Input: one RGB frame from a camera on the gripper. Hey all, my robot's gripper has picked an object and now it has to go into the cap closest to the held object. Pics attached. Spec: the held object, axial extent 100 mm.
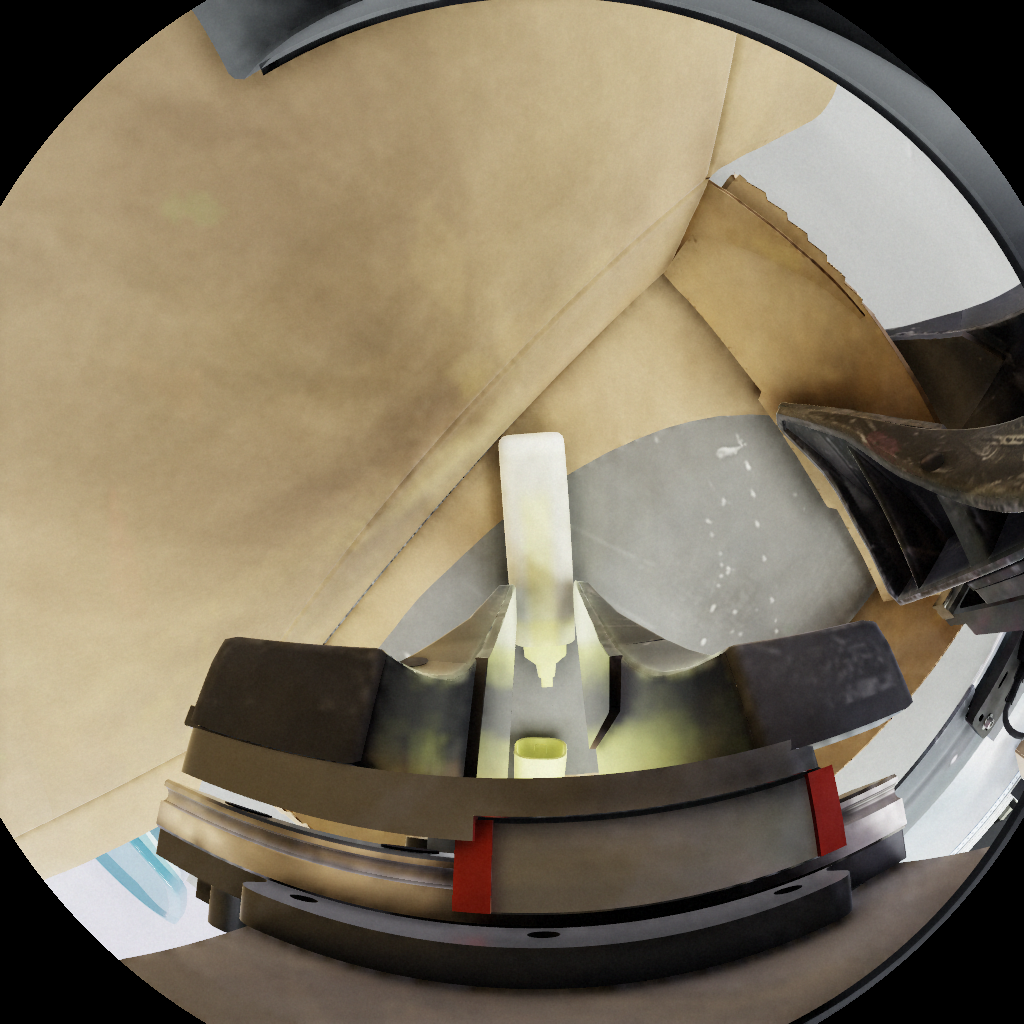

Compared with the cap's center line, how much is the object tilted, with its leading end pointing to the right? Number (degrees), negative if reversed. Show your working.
Leading end at (547, 686)
50 mm back along its center line: (540, 571)
If it were straight, that would be at (551, 571)
The difference has a component of 10.7 px to the left
At about 2.73 px/mm, that's 10.7 / 2.73 = 3.9 mm
Its back end leans asin(3.9 / 50) = 4° that way, so its leading end points to the right
So: 4

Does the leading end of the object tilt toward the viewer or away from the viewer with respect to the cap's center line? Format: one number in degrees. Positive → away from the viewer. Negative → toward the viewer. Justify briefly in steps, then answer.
If it were straight, the object would be seen about 57° from end-on
It's seen about 56° from end-on
Its back end leans 57 - 56 = 1° toward the viewer, so its leading end points away from the viewer
So: 1
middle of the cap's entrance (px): (540, 748)
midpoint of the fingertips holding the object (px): (541, 580)
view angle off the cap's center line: 48°

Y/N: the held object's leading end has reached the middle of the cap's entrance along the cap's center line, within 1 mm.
no
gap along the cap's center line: 34.8 mm
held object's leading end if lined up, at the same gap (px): (543, 686)
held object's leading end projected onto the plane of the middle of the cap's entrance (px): (544, 748)
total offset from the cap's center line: 1.6 mm
